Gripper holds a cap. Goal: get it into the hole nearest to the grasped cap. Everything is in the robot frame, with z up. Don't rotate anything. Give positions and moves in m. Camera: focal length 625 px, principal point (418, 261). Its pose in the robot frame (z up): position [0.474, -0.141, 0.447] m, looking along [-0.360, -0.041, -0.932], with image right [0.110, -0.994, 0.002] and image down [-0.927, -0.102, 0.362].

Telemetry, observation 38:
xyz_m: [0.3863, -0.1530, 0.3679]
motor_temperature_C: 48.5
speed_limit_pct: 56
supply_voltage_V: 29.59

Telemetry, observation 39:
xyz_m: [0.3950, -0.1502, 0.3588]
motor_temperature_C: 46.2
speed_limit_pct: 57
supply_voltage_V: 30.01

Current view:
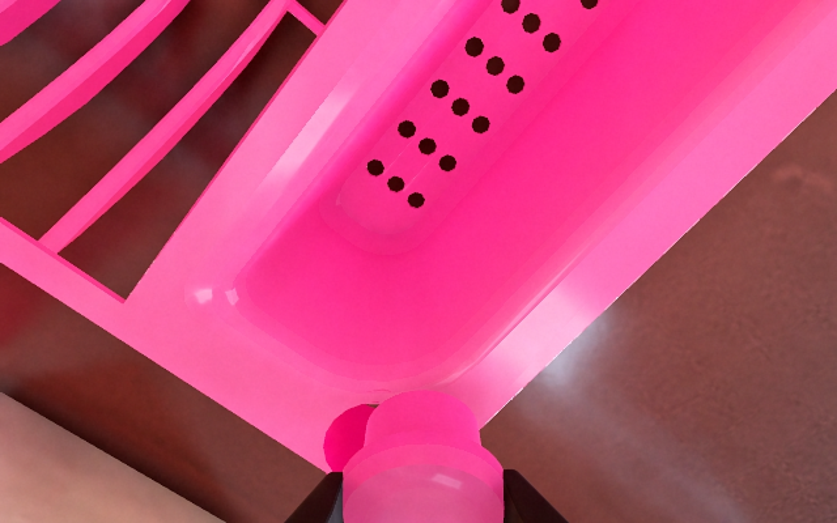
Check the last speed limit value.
57%
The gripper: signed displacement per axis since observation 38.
[0.0087, 0.0028, -0.0091]
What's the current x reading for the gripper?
0.3950
